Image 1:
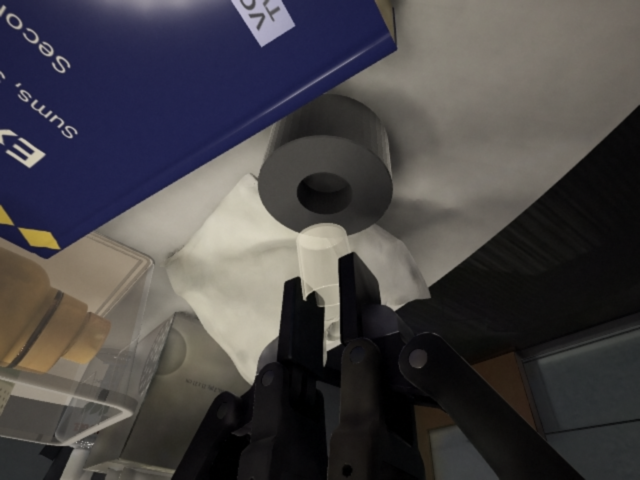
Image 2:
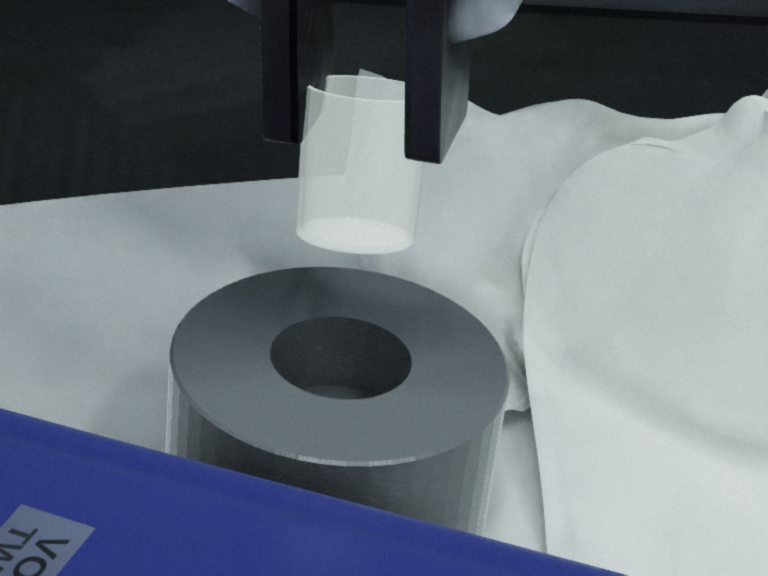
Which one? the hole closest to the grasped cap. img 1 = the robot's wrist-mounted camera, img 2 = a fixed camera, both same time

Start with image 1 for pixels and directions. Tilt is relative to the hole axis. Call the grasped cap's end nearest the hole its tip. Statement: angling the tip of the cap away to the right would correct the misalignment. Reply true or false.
true
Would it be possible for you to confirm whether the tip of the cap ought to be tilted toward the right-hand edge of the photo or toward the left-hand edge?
It ought to be tilted toward the right-hand edge.
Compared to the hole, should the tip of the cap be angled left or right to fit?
Right.
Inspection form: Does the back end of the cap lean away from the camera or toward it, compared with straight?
The back end leans 9.7° away from the camera.
